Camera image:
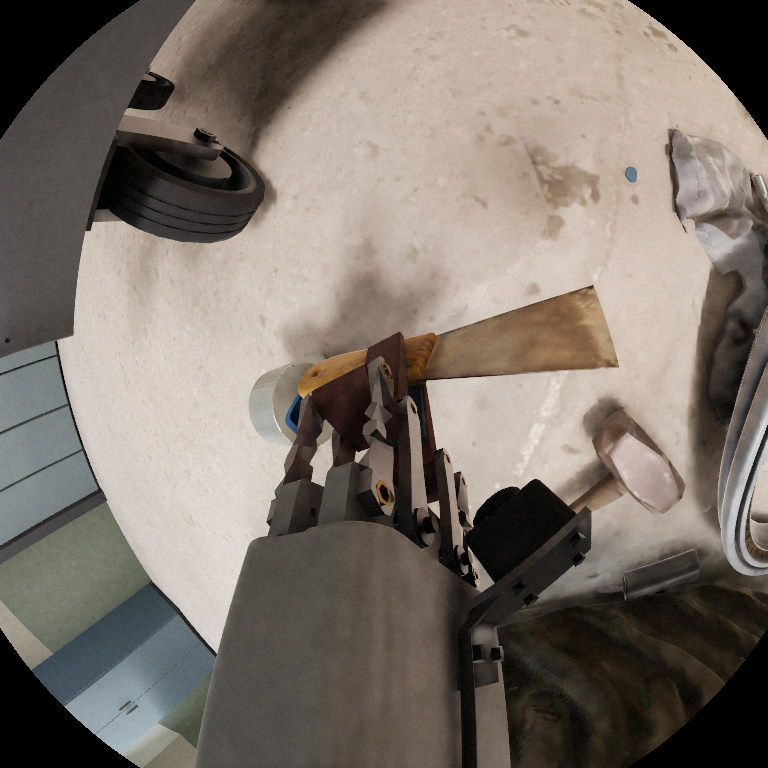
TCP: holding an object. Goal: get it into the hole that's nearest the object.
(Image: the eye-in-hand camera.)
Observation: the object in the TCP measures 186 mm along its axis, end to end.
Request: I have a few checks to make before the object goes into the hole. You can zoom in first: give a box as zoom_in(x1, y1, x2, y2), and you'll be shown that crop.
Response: zoom_in(230, 270, 480, 520)
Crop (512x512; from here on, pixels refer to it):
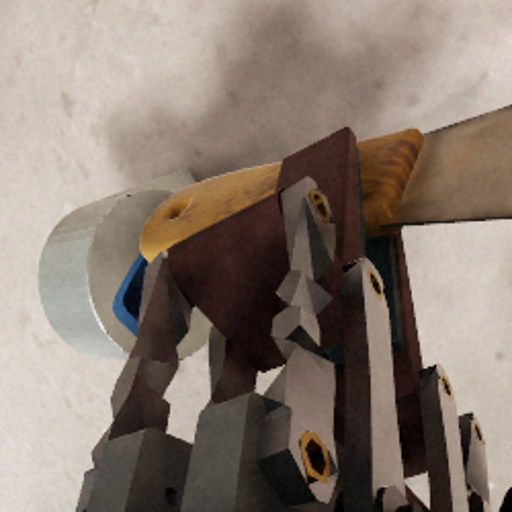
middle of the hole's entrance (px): (163, 275)
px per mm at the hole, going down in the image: 2.8
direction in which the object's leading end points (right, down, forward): [-0.78, 0.15, 0.61]
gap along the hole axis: 6.9 mm
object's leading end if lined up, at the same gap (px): (175, 274)
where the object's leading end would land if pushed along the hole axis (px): (150, 236)
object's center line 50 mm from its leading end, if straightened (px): (261, 217)
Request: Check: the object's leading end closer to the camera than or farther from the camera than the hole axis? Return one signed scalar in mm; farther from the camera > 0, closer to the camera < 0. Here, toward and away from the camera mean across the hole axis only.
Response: -3.7
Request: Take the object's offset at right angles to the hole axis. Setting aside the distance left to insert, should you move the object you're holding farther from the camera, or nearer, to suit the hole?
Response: Farther
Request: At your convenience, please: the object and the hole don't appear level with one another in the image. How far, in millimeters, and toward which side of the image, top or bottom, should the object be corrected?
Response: Toward the bottom, 14.6 mm
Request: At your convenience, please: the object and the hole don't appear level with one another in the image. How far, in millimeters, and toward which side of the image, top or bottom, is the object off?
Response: Toward the top, 14.6 mm
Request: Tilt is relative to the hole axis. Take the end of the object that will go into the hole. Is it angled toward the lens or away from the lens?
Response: Toward the lens
